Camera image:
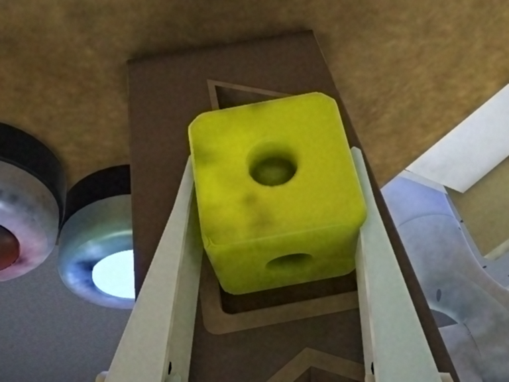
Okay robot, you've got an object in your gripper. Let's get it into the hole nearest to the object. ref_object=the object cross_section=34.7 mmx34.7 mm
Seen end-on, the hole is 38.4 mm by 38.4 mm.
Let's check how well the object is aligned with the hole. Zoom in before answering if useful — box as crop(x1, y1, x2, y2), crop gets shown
crop(140, 20, 440, 320)
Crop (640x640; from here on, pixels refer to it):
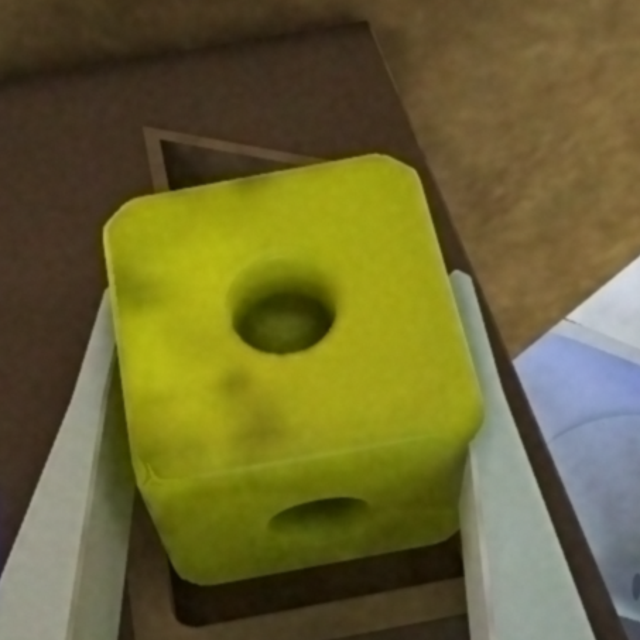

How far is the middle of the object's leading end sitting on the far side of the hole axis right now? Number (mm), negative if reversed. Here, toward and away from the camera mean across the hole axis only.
0.3

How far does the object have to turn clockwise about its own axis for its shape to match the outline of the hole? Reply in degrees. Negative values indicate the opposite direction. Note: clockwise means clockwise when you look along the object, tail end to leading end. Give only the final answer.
-1

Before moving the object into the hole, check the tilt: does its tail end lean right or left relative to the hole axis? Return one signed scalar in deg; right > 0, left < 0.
-1

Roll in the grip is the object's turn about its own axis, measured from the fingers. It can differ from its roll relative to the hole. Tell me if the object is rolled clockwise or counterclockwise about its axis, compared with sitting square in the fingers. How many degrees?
10° counterclockwise

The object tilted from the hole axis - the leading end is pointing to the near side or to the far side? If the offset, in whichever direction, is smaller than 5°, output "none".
far side

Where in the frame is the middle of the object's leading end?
(297, 440)

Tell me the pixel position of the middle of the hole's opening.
(300, 473)

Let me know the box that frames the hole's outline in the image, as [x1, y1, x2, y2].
[138, 339, 486, 631]

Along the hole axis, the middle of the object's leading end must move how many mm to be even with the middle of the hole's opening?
6.9 mm

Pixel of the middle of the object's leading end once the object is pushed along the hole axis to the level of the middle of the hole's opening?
(299, 471)

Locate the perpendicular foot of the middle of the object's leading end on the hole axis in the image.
(298, 442)

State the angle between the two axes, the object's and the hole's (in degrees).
13
